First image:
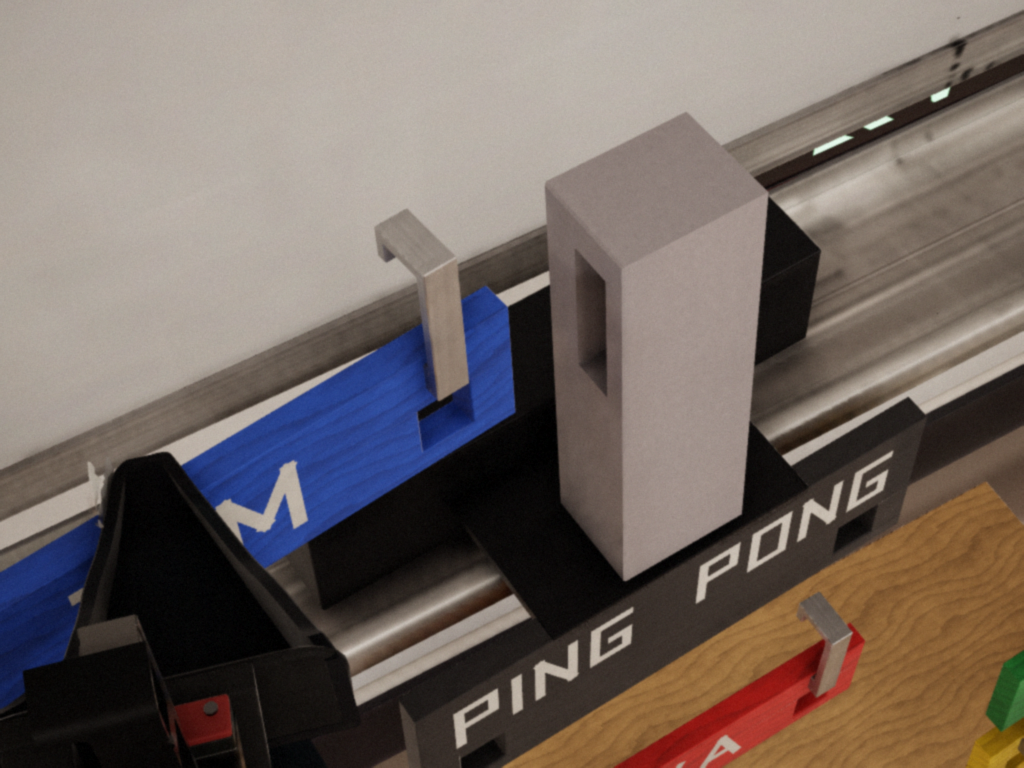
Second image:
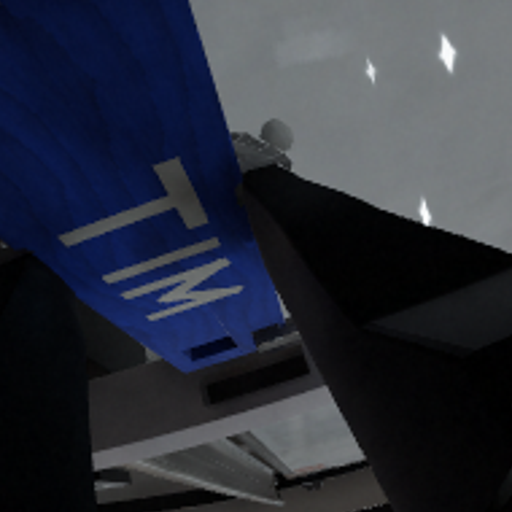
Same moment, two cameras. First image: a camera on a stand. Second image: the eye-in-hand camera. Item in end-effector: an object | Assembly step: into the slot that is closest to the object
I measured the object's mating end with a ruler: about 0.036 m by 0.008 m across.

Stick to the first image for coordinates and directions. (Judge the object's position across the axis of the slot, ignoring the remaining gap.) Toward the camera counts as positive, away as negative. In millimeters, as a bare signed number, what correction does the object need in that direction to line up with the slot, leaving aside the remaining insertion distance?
4.6
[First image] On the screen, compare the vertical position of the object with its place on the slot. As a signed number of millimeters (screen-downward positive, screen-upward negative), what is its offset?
-4.1 mm
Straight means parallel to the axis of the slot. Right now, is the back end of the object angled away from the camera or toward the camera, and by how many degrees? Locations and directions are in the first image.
Toward the camera, 3 degrees
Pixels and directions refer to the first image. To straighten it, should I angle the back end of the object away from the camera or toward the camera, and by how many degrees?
Away from the camera, 3 degrees
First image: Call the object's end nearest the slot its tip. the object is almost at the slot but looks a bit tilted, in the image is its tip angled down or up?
its tip is angled up.
